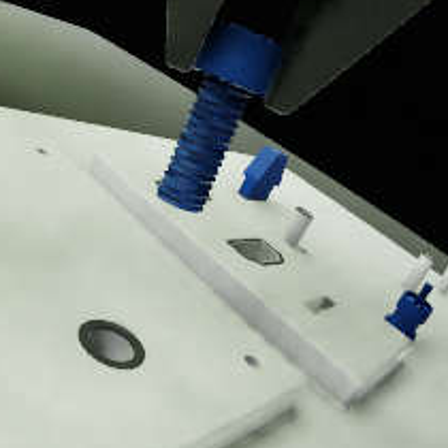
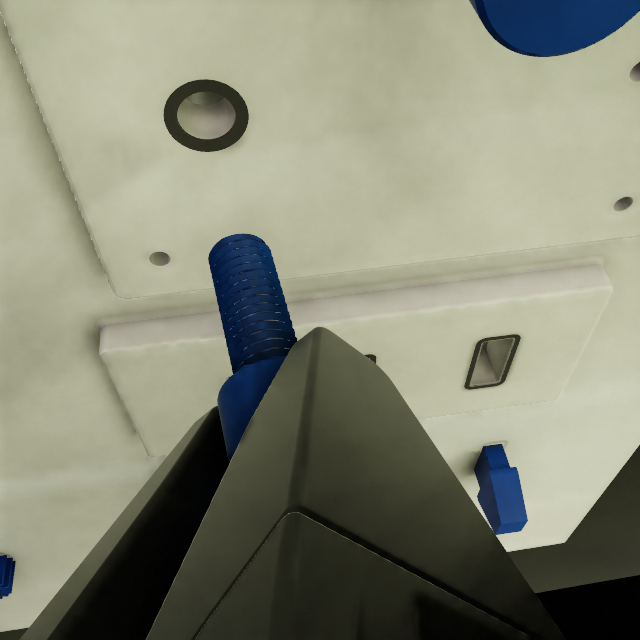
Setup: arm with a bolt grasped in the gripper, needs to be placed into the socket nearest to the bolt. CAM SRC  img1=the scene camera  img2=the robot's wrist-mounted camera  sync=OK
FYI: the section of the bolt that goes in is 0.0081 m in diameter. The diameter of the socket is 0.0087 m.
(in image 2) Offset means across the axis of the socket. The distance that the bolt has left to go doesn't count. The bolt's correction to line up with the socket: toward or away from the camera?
Toward

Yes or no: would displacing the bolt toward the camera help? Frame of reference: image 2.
Yes

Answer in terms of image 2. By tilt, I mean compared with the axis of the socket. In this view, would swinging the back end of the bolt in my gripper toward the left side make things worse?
No

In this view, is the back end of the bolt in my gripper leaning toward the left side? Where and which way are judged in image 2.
No

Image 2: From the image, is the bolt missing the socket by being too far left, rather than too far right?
No

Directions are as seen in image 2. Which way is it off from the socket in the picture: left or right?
Right

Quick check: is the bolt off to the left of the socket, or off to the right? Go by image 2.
It's off to the right.
